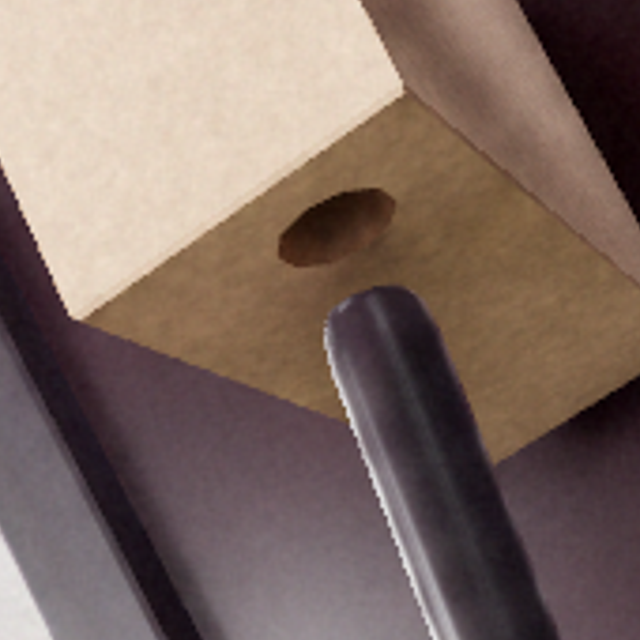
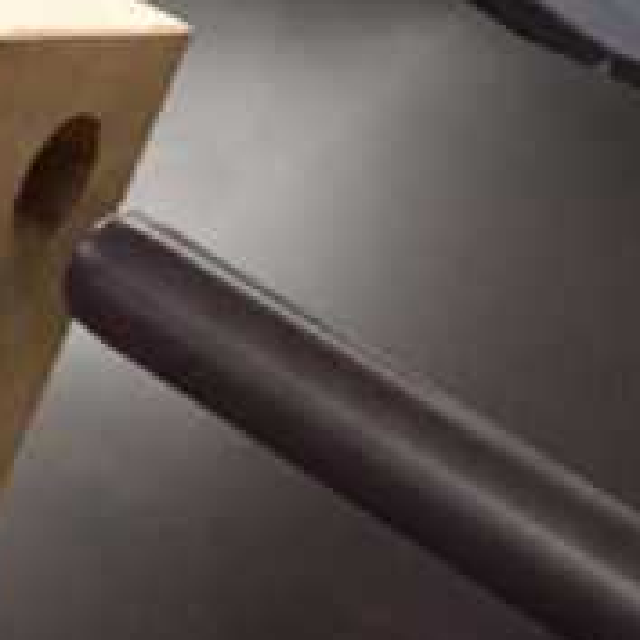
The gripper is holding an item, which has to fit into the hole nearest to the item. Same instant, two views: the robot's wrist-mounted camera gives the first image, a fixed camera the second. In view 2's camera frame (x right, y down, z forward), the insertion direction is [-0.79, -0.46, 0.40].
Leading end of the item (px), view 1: [368, 306]
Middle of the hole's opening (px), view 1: [337, 228]
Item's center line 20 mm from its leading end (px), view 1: [459, 541]
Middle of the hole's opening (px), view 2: [56, 180]
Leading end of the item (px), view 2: [97, 259]
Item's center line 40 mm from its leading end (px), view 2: [605, 580]
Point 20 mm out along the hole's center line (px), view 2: [314, 318]
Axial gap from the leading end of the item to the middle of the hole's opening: 5.4 mm
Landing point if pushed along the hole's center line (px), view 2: [29, 223]
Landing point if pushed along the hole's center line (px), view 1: [340, 249]
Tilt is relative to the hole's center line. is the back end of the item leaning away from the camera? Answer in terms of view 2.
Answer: no
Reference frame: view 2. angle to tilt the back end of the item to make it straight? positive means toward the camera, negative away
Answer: -5°
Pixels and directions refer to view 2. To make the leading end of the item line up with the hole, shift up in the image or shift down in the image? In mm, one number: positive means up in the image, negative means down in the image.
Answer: +3.2
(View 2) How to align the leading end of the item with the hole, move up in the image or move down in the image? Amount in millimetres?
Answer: Up, 3.2 mm
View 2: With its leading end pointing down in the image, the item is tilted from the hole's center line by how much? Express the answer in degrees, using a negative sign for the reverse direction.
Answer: -3
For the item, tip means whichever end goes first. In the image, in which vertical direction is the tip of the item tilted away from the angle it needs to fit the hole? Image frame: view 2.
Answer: Up
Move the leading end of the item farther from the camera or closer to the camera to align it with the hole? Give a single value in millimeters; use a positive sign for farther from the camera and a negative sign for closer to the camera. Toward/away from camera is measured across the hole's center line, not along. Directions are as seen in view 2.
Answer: +0.6
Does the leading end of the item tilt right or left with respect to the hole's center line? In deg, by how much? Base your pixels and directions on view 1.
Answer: Right, 5 degrees
